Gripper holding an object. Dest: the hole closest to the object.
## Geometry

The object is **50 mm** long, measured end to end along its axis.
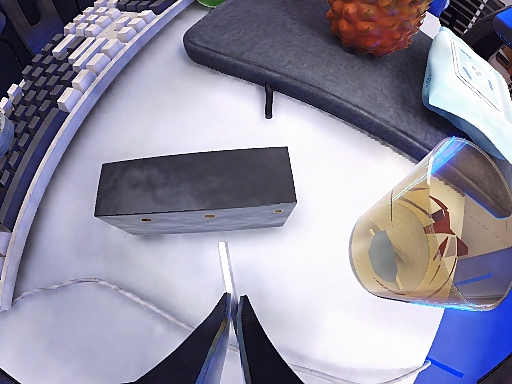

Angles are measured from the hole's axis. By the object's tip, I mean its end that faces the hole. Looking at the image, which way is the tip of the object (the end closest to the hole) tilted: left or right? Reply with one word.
left

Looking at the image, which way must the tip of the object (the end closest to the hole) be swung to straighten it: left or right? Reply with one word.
right

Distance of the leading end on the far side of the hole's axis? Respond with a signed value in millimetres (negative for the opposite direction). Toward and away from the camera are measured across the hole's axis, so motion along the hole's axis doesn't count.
-1
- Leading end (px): [222, 242]
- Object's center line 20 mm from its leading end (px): [228, 282]
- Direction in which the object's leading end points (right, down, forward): [-0.19, -0.90, 0.39]
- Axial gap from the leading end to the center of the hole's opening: 14 mm
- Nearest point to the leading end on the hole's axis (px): [210, 243]
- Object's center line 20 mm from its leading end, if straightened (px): [224, 283]
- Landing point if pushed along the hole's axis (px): [220, 215]
